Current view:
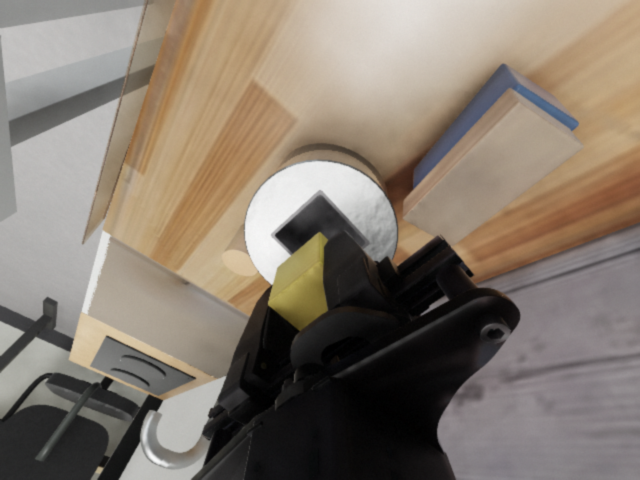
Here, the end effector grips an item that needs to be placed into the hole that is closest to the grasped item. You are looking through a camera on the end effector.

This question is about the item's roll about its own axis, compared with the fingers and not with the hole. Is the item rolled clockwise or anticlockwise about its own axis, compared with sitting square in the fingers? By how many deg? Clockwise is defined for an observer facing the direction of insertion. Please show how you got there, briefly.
Across its leading end, its midline runs from (298, 286) to (341, 252)
Square in the fingers, that would run from (298, 287) to (341, 251)
So it's rolled about 1° clockwise
Answer: 1° clockwise

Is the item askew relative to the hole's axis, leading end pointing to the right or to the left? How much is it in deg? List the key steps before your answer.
Leading end at (319, 269)
20 mm back along its center line: (319, 294)
If it were straight, that would be at (316, 293)
The difference has a component of 3.0 px to the right
At about 2.46 px/mm, that's 3.0 / 2.46 = 1.2 mm
Its rear end leans asin(1.2 / 20) = 3° that way, so its leading end points to the left
Answer: 3° left

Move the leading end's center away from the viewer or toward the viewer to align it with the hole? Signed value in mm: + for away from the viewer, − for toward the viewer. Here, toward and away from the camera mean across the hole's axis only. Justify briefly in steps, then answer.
Leading end at (319, 269), hole at (319, 239)
Gap along the axis ≈ 6.7 mm
Pushed straight in, it lands at (320, 263)
Its miss has a component of 24.0 px away from the viewer
Scale that way ≈ 1.88 px/mm
Offset = 24.0 / 1.88 = 12.8 mm
Answer: -12.8

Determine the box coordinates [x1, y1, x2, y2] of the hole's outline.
[273, 193, 366, 279]

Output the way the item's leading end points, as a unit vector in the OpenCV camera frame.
[0.00, -0.41, 0.91]

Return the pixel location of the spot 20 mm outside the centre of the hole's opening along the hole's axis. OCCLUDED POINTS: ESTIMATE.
(317, 258)

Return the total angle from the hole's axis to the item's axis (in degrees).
4
